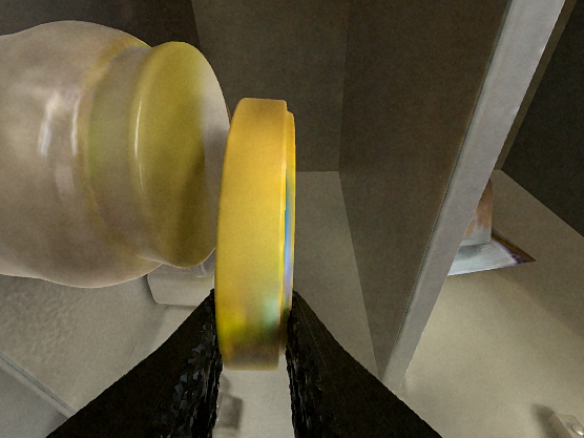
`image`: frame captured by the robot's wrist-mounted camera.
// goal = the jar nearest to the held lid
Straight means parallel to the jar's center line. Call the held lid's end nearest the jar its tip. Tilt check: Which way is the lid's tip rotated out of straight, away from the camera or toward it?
The tip is rotated 6° toward the camera.

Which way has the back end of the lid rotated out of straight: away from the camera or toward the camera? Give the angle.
Away from the camera, 6°

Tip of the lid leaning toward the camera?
Yes

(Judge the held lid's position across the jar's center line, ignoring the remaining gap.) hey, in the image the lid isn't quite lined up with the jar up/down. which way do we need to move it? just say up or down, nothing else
up

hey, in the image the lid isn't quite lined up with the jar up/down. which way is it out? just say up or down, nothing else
down

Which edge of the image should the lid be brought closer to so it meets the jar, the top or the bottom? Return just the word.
top

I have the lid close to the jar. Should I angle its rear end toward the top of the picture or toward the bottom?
Top

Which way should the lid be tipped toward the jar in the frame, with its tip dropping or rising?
dropping

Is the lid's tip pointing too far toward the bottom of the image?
No
